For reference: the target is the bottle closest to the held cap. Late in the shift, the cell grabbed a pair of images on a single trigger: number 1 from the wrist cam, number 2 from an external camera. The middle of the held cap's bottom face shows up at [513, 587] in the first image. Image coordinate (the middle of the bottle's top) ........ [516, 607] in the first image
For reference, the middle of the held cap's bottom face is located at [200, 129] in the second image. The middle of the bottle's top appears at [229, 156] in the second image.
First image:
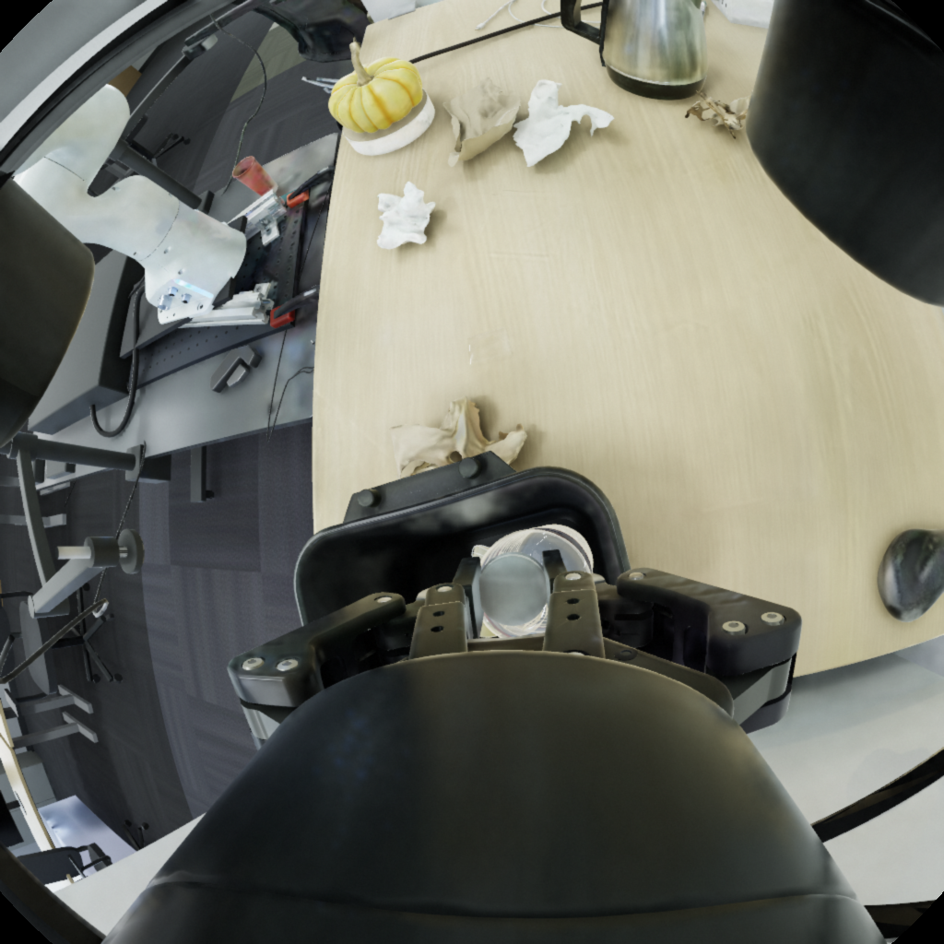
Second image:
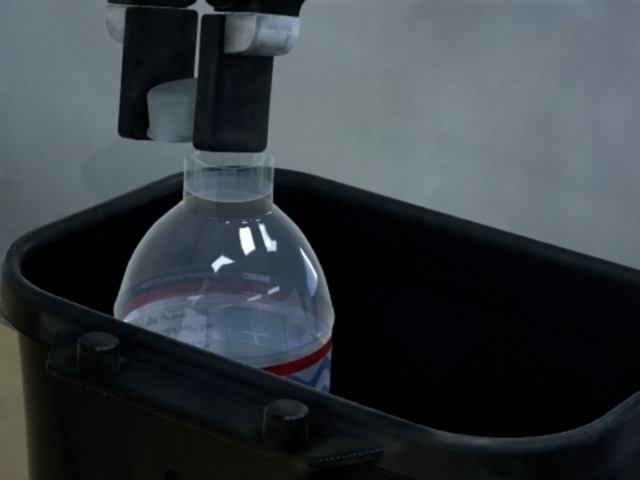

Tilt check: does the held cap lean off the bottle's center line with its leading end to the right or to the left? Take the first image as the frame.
left
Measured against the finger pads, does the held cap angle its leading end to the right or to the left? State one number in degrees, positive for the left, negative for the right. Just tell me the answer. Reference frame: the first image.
0
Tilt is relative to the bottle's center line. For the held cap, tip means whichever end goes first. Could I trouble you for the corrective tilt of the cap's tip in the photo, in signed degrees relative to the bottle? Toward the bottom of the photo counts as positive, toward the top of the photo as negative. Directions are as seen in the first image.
-3°
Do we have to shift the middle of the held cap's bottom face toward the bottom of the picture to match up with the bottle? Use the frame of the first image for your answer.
yes
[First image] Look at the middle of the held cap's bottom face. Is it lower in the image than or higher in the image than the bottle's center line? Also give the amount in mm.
10 mm higher
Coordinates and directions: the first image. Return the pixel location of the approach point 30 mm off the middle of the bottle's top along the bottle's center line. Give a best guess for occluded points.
[501, 624]
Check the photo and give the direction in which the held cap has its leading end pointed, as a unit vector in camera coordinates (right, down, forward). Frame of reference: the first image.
[0.12, 0.15, 0.98]
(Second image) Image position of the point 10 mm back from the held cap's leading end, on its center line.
[196, 94]
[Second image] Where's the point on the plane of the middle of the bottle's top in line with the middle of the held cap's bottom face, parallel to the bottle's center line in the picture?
[199, 162]
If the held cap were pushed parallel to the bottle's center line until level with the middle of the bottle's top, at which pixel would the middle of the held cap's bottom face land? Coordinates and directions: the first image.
[517, 584]
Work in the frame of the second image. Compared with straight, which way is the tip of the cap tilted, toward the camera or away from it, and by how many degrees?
Toward the camera, 5°
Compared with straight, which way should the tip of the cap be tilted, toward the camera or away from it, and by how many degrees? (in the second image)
Away from the camera, 5°
